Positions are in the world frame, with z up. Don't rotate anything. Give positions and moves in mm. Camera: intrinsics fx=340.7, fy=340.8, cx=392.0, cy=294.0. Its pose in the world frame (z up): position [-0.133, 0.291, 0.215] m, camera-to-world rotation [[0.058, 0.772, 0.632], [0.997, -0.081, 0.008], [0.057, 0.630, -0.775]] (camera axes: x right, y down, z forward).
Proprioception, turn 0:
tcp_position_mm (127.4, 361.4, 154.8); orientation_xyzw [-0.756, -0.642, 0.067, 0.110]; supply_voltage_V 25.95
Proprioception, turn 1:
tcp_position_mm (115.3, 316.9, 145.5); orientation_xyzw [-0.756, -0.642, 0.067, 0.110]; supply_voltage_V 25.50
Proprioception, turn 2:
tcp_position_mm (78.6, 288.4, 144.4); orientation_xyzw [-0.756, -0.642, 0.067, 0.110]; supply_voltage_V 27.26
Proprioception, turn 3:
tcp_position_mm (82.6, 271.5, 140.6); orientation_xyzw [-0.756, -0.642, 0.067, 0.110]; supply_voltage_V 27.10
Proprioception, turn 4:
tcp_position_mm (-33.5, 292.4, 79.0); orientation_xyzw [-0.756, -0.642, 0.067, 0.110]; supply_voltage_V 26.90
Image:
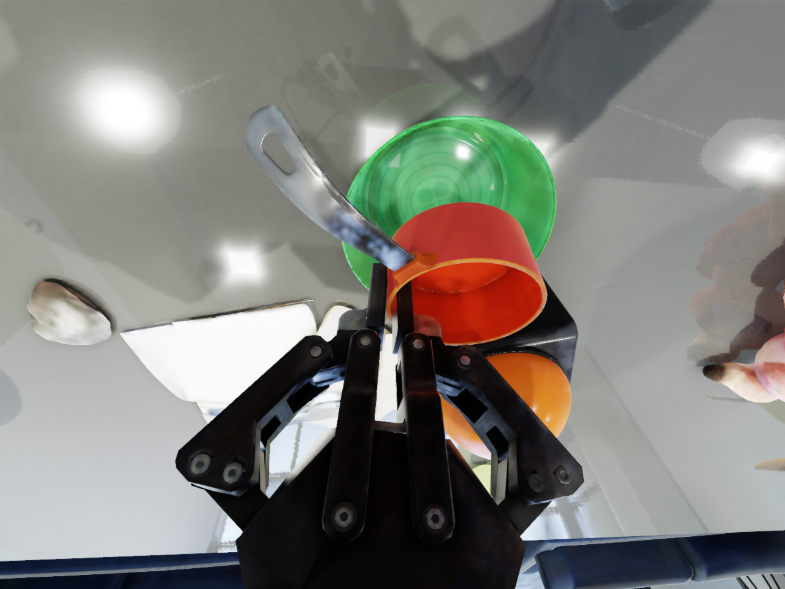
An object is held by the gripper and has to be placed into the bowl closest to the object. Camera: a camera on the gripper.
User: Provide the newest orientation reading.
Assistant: [-0.756, -0.642, 0.067, 0.110]
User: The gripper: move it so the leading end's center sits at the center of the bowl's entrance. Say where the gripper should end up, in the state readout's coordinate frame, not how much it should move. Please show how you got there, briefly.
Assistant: Now at (-33.5, 292.4, 79.0)
Move by (-1.0, 0.8, -15.4)
x: -33.5 - 1.0 = -34.5
y: 292.4 + 0.8 = 293.2
z: 79.0 - 15.4 = 63.6
So: (-34.5, 293.2, 63.6)
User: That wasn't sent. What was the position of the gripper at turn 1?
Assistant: (115.3, 316.9, 145.5)
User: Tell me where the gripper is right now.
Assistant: (-33.5, 292.4, 79.0)
